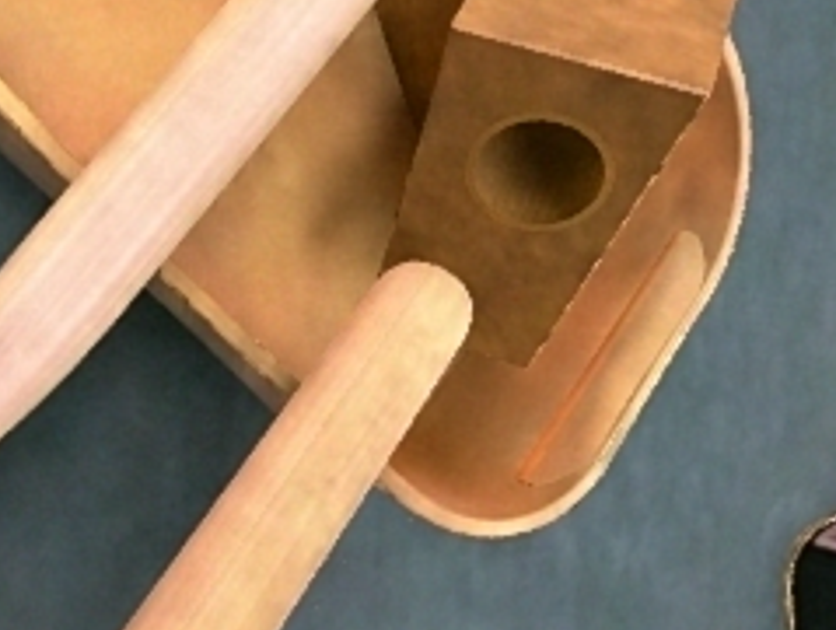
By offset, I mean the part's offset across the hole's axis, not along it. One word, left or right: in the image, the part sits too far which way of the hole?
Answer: left
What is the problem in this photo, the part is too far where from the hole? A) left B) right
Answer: A
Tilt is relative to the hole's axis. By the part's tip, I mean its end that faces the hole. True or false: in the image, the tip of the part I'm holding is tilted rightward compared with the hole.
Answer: True
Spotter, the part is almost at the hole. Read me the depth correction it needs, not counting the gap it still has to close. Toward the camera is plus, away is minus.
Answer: +15 mm
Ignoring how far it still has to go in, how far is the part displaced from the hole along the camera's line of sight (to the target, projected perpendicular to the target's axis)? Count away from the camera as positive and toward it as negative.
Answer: +15 mm
